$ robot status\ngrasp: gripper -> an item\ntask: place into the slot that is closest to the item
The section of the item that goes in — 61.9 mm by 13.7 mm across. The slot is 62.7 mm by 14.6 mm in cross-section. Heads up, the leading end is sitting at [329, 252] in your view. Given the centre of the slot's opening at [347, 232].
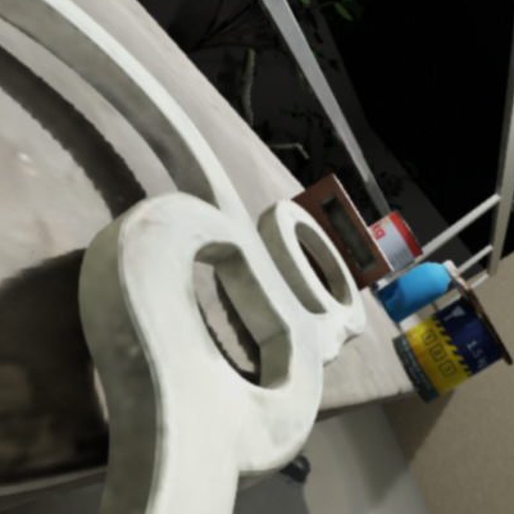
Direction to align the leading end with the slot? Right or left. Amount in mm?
13 mm right

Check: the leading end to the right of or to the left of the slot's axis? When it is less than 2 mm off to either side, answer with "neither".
left

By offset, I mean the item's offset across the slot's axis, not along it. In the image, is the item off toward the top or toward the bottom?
Bottom

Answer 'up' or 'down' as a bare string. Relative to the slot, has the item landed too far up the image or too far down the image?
down

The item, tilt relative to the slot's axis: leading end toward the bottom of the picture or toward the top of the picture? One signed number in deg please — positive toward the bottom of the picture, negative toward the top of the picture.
-10

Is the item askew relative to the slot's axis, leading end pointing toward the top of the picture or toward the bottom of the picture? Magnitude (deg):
10° up

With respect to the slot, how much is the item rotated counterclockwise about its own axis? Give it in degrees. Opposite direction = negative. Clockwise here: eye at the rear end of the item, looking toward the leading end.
1

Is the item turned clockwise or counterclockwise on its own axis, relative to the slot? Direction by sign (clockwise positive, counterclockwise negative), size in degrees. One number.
-1

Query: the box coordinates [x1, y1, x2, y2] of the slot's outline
[321, 196, 374, 270]

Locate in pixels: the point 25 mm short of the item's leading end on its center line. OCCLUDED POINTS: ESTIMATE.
[321, 258]

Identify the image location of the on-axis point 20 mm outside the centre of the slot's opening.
[343, 230]

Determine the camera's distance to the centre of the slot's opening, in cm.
25.3 cm

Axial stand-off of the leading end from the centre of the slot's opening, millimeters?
Unclear when looking along the axis: probably 0 to 25 mm. A look from the side would help.

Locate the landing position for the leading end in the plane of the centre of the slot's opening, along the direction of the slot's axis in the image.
[331, 253]

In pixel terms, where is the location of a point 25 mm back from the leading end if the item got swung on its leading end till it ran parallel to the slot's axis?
[321, 252]
